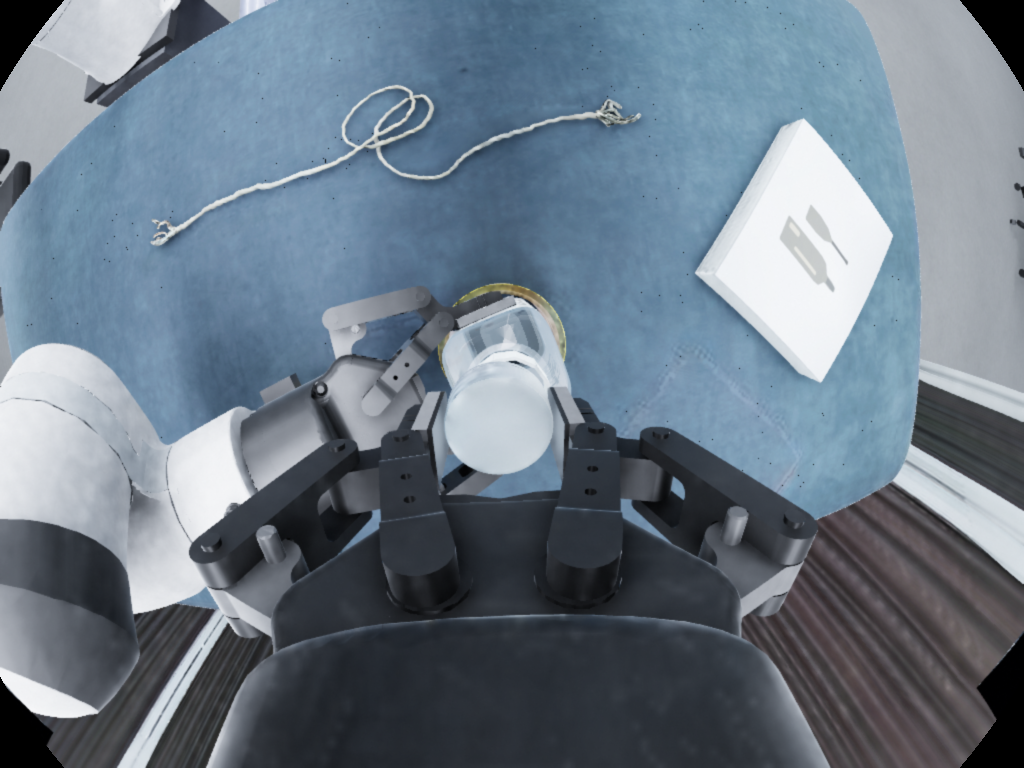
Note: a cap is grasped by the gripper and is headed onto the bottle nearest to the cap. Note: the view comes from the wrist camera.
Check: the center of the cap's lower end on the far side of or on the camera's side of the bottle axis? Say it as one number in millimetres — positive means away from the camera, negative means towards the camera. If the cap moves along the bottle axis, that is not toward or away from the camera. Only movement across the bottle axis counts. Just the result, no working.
+3.3

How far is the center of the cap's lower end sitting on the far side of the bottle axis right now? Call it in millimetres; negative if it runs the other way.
+3.3

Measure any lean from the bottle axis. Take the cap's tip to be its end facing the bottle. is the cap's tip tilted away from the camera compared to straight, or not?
no

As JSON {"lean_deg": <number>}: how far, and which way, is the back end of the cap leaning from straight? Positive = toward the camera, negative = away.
{"lean_deg": -5}
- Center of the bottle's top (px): (509,398)
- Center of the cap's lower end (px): (498,409)
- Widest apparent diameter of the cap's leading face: 101 px
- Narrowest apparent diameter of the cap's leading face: 92 px
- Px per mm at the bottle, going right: 2.5
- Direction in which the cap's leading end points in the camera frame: [-0.04, -0.33, 0.94]
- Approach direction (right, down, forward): [-0.03, -0.25, 0.97]
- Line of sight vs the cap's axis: 23°
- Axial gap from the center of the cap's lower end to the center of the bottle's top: 3.1 mm
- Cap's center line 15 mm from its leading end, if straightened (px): (498,422)
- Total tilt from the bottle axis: 5°
